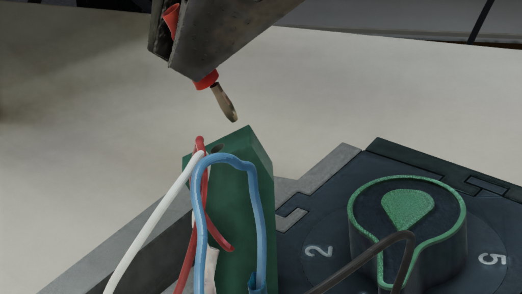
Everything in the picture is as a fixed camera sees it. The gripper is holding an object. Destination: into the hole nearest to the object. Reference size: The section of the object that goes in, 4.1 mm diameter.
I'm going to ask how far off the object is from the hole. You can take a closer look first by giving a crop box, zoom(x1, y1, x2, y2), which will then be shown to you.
zoom(190, 60, 310, 180)
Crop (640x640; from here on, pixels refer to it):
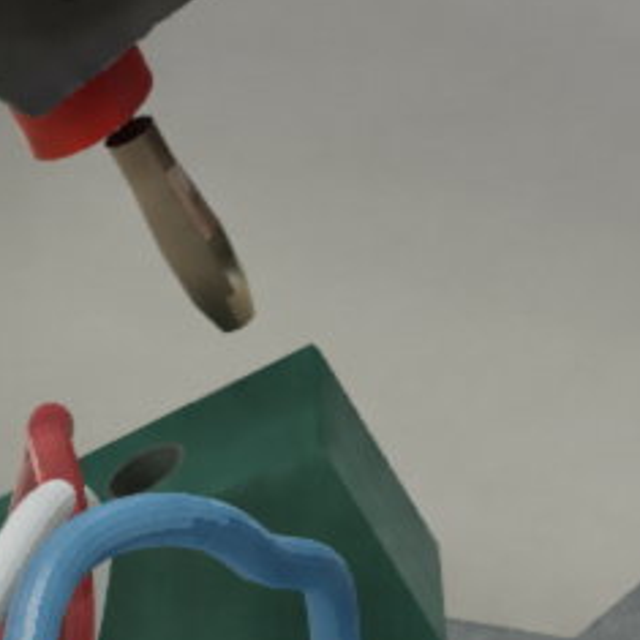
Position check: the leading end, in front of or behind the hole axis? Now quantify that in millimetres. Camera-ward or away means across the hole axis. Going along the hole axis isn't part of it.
2 mm behind
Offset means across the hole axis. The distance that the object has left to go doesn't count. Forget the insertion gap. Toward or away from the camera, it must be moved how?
Toward the camera
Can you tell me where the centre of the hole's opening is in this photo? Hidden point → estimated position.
(144, 471)
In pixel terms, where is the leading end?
(237, 322)
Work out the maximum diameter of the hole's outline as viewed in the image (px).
82
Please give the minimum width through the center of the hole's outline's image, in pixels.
34
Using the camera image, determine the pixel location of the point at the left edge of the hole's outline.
(109, 493)
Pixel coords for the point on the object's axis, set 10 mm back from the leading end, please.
(166, 190)
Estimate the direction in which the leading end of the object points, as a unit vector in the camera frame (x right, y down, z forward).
[0.43, 0.80, 0.41]
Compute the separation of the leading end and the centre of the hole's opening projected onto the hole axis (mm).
5
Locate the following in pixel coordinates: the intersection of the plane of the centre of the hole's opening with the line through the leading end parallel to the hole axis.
(272, 378)
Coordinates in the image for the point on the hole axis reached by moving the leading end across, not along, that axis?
(109, 415)
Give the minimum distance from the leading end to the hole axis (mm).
10
